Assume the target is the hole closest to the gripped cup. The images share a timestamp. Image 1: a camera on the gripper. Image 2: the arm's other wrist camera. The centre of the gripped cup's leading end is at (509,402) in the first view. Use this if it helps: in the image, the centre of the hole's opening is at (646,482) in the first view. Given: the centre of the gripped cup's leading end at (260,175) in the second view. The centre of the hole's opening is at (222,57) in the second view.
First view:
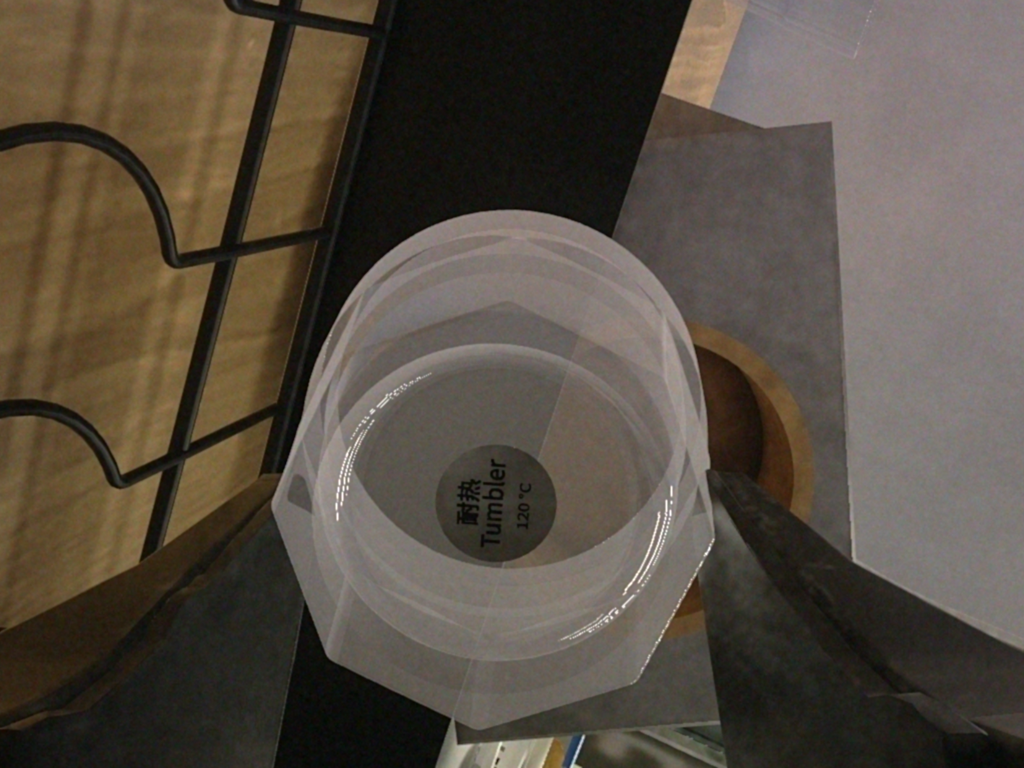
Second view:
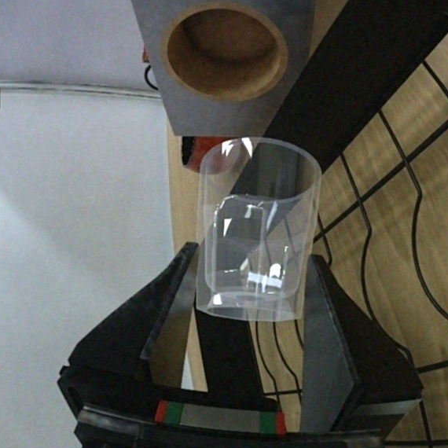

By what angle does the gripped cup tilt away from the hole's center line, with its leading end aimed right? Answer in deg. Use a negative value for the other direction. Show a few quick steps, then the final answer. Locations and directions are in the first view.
Leading end at (509,402)
50 mm back along its center line: (500,472)
If it were straight, that would be at (496,476)
The difference has a component of 4.1 px right
At about 7.9 px/mm, that's 4.1 / 7.9 = 0.5 mm
Its tail end leans asin(0.5 / 50) = 1° that way, so its leading end points left
Answer: -1
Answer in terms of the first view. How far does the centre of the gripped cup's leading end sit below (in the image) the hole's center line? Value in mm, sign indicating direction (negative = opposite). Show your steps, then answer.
Leading end at (509,402), hole at (646,482)
Gap along the axis ≈ 59.8 mm
Pushed straight in, it lands at (518,351)
Its miss has a component of 129.6 px toward the top of the picture
Scale that way ≈ 4.44 px/mm
Offset = 129.6 / 4.44 = 29.2 mm
Answer: -29.2
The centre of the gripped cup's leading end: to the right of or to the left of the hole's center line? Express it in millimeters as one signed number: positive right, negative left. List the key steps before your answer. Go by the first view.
Leading end at (509,402), hole at (646,482)
Gap along the axis ≈ 59.8 mm
Pushed straight in, it lands at (518,351)
Its miss has a component of 129.1 px left
Scale that way ≈ 4.53 px/mm
Offset = 129.1 / 4.53 = 28.5 mm
Answer: -28.5
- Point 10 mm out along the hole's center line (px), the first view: (650,494)
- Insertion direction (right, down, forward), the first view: [0.03, -0.17, 0.98]
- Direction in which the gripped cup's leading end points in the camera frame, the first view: [0.02, -0.16, 0.99]
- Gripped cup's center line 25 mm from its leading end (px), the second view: (256,218)
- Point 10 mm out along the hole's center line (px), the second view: (219,67)
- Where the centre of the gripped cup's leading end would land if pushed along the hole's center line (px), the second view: (266,97)
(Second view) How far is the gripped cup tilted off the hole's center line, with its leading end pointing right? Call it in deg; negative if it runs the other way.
1
